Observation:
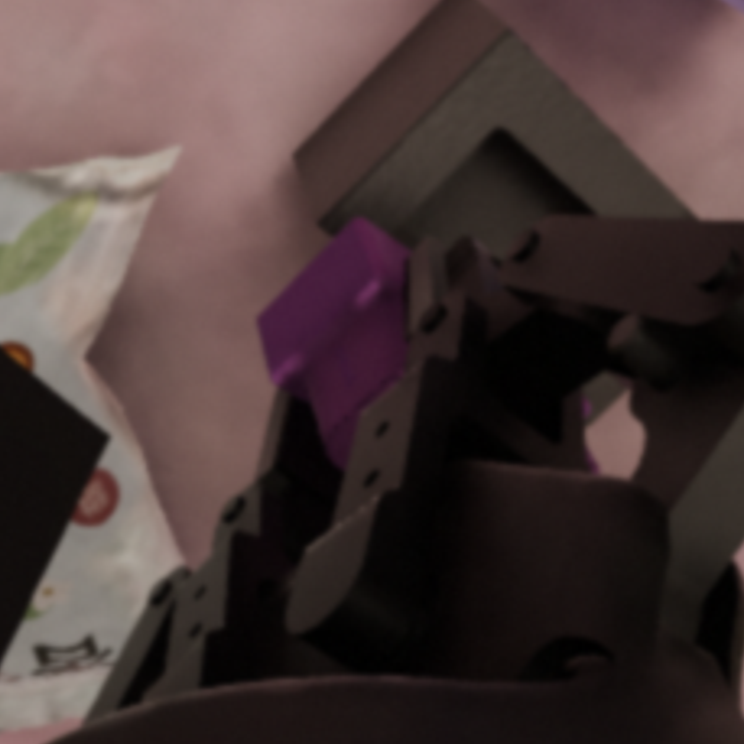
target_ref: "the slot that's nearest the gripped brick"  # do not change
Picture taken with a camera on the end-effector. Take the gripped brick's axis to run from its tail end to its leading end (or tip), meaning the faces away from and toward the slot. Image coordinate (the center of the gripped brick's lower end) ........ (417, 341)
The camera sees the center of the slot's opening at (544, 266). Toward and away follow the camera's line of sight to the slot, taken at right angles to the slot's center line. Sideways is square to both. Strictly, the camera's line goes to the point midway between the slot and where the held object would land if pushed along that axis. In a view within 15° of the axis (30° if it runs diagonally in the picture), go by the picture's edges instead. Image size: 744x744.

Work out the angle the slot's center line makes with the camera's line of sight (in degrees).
37 degrees
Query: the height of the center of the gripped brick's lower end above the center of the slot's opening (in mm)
6.3 mm
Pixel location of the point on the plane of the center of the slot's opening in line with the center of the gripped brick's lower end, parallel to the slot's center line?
(410, 324)
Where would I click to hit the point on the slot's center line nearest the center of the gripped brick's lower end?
(555, 281)
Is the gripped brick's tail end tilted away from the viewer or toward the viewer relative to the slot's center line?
Away
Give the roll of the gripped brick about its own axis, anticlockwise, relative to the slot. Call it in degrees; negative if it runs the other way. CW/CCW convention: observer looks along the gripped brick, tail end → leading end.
2
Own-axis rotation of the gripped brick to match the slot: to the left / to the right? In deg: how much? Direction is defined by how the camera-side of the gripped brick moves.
Right, 2 degrees
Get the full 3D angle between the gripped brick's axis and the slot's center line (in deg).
5 degrees
